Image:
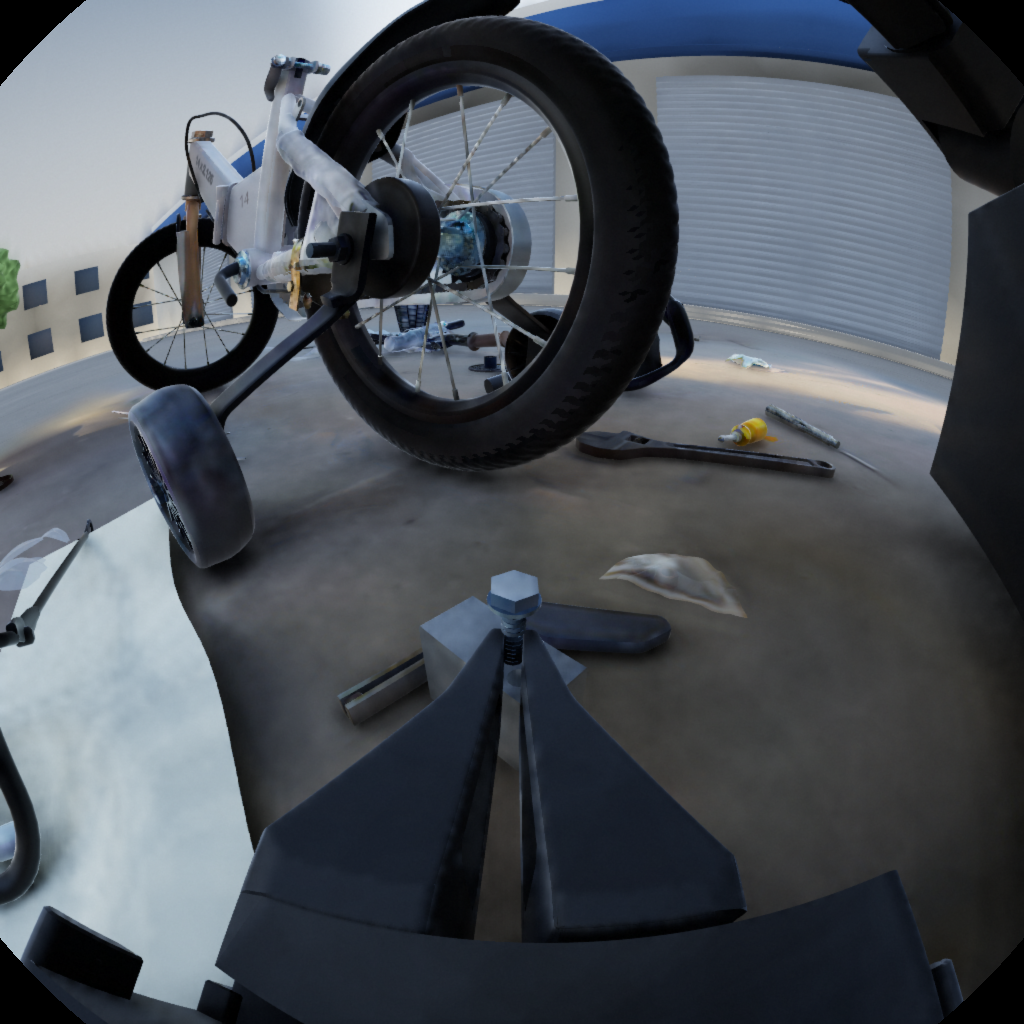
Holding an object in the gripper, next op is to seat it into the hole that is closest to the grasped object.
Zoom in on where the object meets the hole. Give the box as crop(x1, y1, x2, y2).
crop(420, 550, 630, 760)
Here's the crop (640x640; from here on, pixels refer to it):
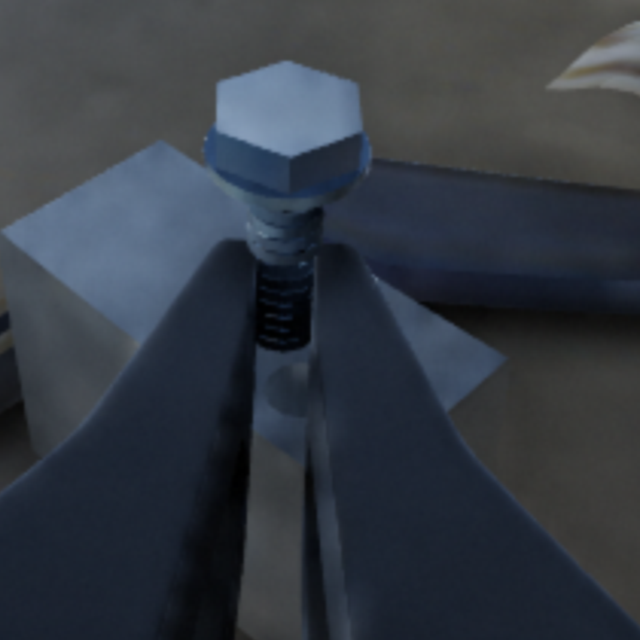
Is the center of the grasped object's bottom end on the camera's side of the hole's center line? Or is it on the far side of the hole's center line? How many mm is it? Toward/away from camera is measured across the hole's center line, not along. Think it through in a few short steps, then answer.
Leading end at [282, 326], hole at [300, 389]
Gap along the axis ≈ 16.6 mm
Pushed straight in, it lands at [281, 457]
Its miss has a component of 67.9 px towards the camera
Scale that way ≈ 8.38 px/mm
Offset = 67.9 / 8.38 = 8.1 mm
Answer: camera's side, 8.1 mm
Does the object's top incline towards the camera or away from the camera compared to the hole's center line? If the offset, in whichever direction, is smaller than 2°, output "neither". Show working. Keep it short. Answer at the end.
Leading end at [282, 326]
20 mm back along its center line: [287, 125]
If it were straight, that would be at [283, 126]
The difference has a component of 2.0 px away from the camera
At about 8.58 px/mm, that's 2.0 / 8.58 = 0.2 mm
Its top leans asin(0.2 / 20) = 1° that way, so its leading end points towards the camera
Answer: neither
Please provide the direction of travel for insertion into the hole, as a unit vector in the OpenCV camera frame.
[0.00, 0.89, 0.46]
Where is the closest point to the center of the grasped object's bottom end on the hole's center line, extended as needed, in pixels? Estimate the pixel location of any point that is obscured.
[303, 258]
